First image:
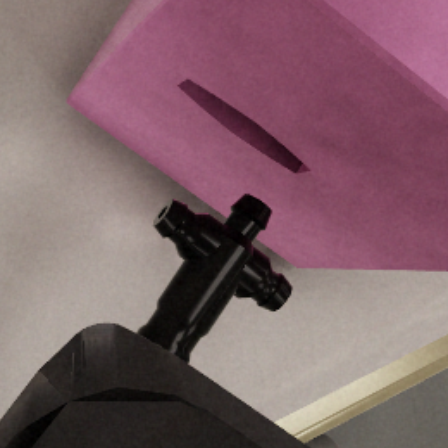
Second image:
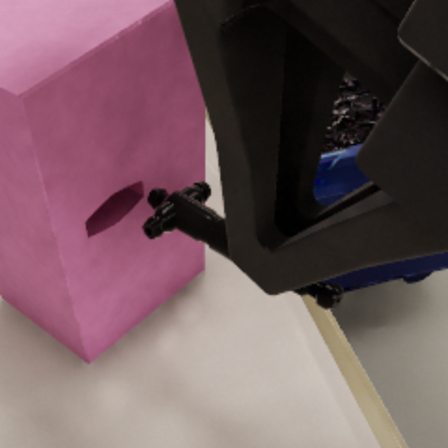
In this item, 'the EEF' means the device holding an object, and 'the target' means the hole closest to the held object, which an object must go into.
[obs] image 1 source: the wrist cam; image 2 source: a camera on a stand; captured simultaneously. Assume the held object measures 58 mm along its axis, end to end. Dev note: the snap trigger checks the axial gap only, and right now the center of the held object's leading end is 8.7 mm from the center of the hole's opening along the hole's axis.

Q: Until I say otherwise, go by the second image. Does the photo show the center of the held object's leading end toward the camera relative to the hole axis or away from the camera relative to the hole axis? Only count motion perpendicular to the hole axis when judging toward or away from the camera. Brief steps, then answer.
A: The second image: leading end at (153, 196), hole at (115, 208)
The first image: leading end at (257, 203), hole at (243, 127)
Let g be the gap along the axis, d the offset away from the second image's camera, and s the offset downward in the second image
s ≈ -7.4 mm
In the second image it looks 7.6 mm out along the axis: 0.77 g + 0.63 d + 0.02 s = 7.6
In the first image it looks 7.6 mm out along the axis: 0.95 g + 0.28 d + 0.15 s = 7.6
Solving: g = 8.7 mm, d = 1.7 mm
=> away

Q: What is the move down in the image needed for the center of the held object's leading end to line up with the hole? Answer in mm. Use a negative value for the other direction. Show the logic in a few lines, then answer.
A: Leading end at (153, 196), hole at (115, 208)
Gap along the axis ≈ 8.7 mm
Pushed straight in, it lands at (130, 184)
Its miss has a component of 28.7 px up in the image
Scale that way ≈ 3.9 px/mm
Offset = 28.7 / 3.9 = 7.4 mm
=> 7.4
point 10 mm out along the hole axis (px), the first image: (206, 186)
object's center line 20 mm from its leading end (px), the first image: (178, 323)
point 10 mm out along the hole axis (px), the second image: (140, 222)
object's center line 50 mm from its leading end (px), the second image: (308, 283)
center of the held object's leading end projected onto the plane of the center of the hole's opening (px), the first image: (290, 151)
